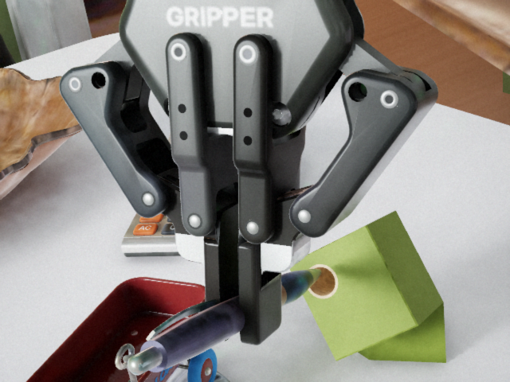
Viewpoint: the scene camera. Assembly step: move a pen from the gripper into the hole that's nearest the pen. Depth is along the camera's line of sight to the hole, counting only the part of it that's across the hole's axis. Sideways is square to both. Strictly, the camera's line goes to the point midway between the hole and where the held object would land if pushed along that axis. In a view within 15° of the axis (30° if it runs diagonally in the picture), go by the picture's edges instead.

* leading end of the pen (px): (318, 272)
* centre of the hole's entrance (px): (321, 281)
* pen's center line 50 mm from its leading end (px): (268, 297)
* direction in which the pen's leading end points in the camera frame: [0.44, -0.12, 0.89]
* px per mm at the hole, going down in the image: 2.3
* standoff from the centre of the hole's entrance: 8 mm
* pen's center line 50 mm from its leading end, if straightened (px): (268, 300)
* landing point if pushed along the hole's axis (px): (325, 268)
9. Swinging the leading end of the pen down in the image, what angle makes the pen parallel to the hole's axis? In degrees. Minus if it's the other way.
-1
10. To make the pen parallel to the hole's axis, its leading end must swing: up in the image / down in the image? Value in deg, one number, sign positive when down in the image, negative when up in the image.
-1
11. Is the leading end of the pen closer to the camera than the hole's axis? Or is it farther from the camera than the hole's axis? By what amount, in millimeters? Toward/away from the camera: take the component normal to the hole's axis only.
closer, 5 mm
